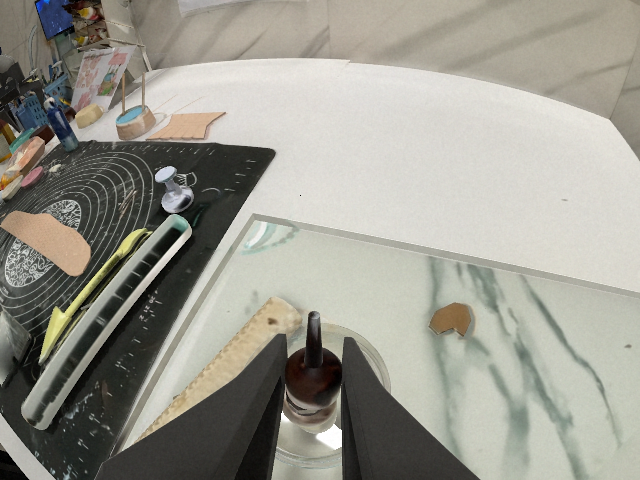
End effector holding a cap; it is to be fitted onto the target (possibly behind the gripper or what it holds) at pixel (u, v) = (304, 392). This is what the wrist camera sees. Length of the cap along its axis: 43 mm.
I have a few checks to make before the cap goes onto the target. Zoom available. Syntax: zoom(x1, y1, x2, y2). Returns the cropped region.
zoom(270, 270, 420, 420)
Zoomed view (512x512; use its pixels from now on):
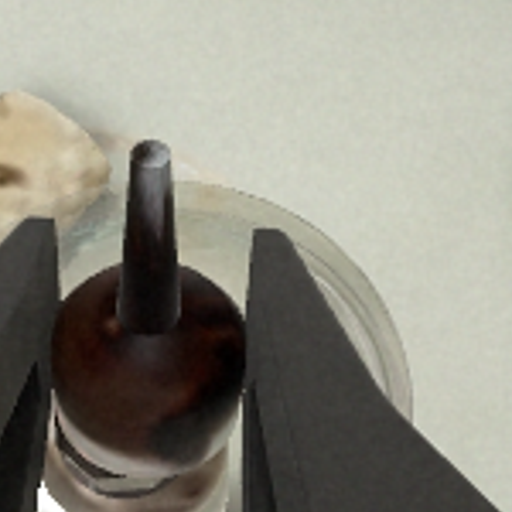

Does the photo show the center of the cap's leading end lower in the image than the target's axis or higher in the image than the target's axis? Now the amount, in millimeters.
0.3 mm higher

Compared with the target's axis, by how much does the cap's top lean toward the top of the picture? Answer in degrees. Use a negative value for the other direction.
17

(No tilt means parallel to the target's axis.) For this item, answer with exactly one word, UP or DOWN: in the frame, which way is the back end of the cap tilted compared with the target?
UP

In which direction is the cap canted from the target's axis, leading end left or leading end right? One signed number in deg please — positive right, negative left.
-4

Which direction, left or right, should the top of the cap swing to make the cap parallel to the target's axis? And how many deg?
4 degrees left

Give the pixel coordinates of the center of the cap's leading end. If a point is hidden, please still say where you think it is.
(147, 404)

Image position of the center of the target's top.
(117, 418)

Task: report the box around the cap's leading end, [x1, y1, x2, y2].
[56, 331, 239, 483]

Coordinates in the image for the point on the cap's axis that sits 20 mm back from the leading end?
(148, 305)

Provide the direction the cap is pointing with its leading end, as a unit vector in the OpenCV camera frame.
[-0.02, 0.83, 0.55]

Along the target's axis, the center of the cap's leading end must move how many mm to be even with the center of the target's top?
Can't tell exactly when looking along the axis: about 0 to 11 mm. A side view would settle it.

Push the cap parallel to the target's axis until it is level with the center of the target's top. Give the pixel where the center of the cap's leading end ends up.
(152, 416)

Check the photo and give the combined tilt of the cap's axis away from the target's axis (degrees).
18
